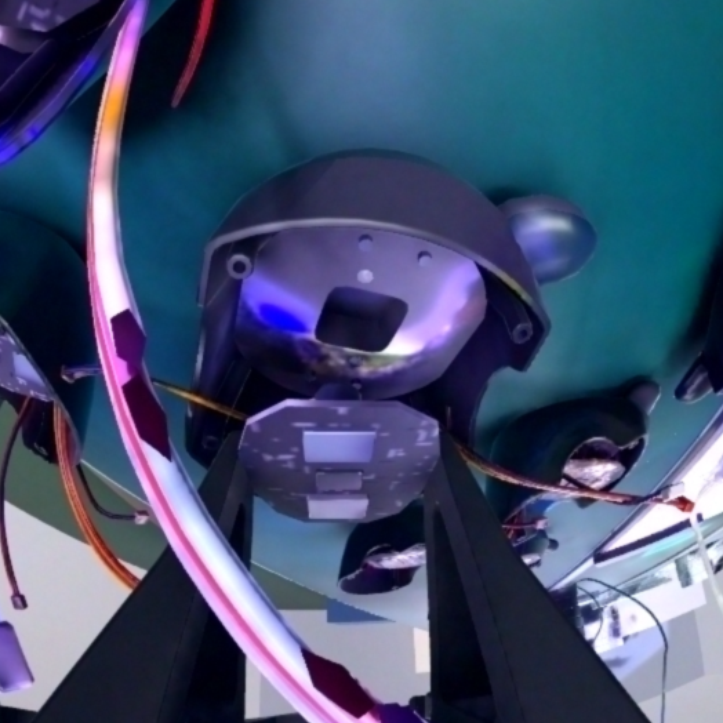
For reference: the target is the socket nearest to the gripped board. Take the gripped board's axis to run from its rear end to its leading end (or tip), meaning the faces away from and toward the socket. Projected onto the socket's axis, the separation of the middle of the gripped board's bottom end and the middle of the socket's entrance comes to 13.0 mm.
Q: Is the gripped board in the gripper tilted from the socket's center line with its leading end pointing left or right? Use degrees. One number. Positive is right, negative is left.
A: 0
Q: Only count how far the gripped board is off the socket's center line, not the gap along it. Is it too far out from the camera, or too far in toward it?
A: Too far out from the camera, 12.6 mm.
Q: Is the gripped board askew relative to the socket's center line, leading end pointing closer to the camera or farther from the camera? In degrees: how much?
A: closer, 1°
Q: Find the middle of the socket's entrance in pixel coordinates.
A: [360, 321]
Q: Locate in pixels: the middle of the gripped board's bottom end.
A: [337, 392]
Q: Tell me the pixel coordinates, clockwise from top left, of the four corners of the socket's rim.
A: [332, 282], [414, 301], [383, 355], [310, 340]
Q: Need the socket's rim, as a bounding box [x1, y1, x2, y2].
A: [310, 282, 414, 355]
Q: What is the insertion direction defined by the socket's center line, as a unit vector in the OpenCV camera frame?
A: [0.00, -0.74, 0.67]
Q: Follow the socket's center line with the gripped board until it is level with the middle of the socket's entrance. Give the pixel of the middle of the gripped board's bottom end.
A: [337, 354]
